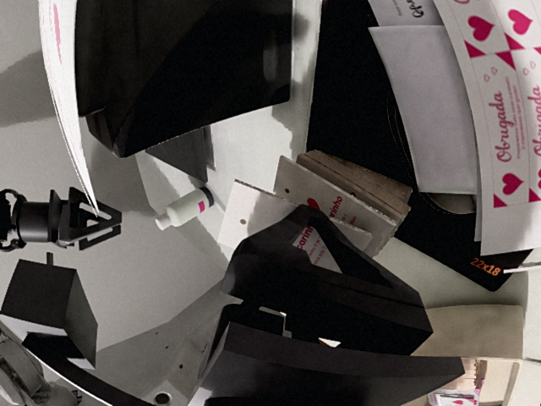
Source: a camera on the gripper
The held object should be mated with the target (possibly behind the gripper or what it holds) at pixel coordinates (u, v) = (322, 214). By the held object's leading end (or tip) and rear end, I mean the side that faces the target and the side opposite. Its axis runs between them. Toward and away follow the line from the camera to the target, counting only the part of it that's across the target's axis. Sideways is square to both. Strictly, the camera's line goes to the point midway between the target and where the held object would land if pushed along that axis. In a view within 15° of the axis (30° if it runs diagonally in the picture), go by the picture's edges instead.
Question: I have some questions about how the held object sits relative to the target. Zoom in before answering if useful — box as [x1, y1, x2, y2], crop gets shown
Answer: [120, 76, 450, 406]
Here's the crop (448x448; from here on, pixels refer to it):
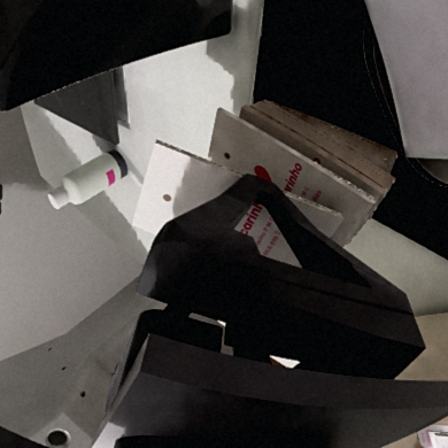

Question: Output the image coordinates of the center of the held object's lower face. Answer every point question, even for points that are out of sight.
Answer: [232, 219]

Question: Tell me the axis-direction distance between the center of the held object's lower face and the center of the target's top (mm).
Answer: 31.0

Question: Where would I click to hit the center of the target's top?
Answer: [275, 187]

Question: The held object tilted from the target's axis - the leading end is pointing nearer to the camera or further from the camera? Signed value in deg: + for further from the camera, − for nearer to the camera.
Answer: 21

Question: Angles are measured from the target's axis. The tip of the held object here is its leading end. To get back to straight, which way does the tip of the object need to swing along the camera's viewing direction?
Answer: Toward the camera

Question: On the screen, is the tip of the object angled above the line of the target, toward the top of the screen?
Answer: Yes

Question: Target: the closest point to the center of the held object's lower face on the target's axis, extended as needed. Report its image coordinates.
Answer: [240, 220]

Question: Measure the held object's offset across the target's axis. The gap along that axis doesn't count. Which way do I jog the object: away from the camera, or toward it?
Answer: toward

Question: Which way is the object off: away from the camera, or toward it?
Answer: away

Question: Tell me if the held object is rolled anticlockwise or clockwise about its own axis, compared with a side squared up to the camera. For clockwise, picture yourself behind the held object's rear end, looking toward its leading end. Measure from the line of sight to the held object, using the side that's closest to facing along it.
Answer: clockwise

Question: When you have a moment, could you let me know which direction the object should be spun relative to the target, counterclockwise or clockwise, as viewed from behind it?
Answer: Counterclockwise

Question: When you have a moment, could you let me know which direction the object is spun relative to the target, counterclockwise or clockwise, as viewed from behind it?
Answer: Clockwise

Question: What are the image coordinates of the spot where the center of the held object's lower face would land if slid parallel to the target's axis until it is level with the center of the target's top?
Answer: [267, 187]
